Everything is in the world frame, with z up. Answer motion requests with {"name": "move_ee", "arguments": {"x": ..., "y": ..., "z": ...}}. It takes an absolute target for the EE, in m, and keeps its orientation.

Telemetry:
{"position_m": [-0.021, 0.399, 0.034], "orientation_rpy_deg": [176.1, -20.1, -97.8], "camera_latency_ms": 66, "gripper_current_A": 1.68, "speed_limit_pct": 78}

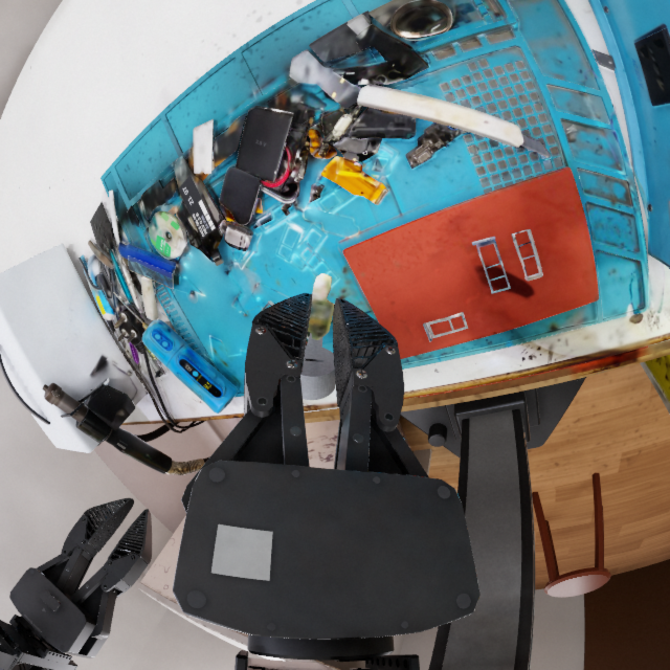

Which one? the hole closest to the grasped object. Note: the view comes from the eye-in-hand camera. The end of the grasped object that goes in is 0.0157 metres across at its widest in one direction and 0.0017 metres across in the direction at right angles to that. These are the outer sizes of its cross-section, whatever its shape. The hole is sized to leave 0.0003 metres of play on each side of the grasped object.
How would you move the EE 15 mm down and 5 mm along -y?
{"name": "move_ee", "arguments": {"x": -0.021, "y": 0.394, "z": 0.019}}
